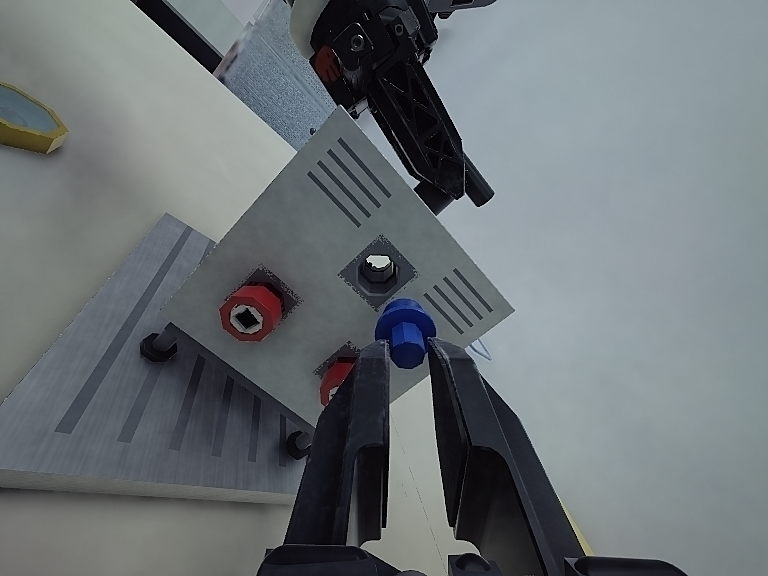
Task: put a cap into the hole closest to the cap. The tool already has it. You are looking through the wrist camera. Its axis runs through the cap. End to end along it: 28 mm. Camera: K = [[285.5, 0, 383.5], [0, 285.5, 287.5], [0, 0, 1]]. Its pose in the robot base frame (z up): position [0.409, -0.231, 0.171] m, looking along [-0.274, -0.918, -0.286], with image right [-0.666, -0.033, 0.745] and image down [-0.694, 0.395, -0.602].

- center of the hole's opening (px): [377, 275]

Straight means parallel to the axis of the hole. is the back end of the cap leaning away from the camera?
yes
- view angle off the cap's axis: 28 degrees
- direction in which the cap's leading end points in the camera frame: [0.00, -0.38, 0.92]
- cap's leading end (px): [403, 315]
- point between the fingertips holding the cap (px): [404, 345]

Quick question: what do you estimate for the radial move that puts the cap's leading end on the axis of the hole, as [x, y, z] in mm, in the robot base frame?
[15.7, 0.0, -0.2]

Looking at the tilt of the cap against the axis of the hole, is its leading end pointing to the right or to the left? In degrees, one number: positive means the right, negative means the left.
1

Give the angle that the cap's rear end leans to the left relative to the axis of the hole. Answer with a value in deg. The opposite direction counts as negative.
1

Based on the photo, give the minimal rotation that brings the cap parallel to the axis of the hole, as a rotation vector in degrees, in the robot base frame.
[2, 0, -1]
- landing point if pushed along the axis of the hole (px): [400, 298]
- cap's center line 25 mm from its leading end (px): [407, 350]

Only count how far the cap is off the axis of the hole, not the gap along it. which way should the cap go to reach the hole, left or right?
left

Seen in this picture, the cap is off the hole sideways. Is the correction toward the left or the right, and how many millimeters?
Toward the left, 9.6 mm
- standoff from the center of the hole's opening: 19.2 mm

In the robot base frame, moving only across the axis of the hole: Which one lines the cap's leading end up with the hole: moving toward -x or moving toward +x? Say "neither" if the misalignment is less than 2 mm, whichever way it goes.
+x

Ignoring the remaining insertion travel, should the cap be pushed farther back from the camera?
No.

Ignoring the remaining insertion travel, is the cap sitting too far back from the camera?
Yes.
